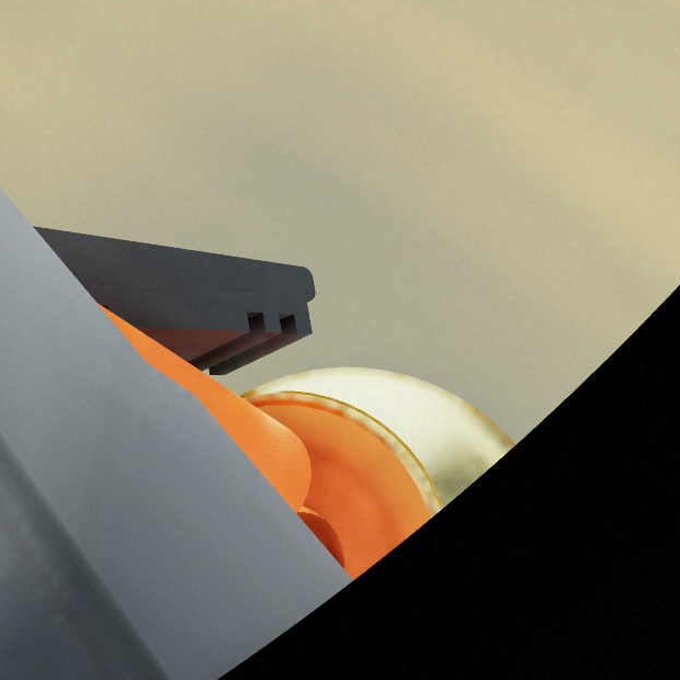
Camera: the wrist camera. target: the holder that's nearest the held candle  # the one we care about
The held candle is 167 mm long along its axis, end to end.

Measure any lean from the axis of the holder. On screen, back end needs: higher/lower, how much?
Lower, 7°
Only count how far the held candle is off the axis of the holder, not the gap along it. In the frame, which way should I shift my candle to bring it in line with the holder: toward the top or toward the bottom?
bottom
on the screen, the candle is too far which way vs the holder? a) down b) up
b
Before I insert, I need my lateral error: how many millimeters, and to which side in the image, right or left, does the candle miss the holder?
1.3 mm, left
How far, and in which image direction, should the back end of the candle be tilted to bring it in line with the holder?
16° to the right
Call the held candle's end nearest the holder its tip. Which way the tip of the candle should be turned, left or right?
It should be turned to the left.
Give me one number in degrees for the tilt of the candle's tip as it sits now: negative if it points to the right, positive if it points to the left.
-16°
